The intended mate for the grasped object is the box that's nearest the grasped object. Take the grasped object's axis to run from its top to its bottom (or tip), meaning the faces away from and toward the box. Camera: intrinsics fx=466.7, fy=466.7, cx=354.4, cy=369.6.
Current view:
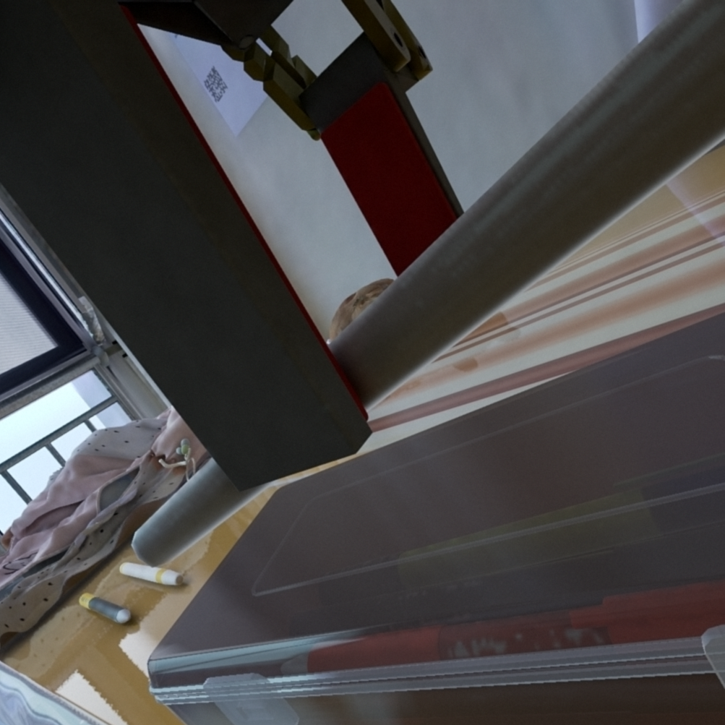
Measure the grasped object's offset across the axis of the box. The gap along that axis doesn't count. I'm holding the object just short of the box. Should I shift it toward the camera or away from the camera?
I should shift it away from the camera.
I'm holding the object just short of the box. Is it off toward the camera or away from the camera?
It's off toward the camera.
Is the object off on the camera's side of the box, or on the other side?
the camera's side
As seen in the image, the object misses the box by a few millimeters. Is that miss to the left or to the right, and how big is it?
To the right, 8.7 mm
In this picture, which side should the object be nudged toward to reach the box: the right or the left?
It should be nudged toward the left.
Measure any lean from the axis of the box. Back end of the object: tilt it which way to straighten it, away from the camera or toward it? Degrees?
Toward the camera, 9°
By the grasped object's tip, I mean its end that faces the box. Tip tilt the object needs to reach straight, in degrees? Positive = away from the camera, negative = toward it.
+9°
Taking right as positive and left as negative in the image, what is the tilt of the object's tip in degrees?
9°
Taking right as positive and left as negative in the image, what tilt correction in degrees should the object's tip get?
-9°
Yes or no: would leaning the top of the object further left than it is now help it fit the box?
no
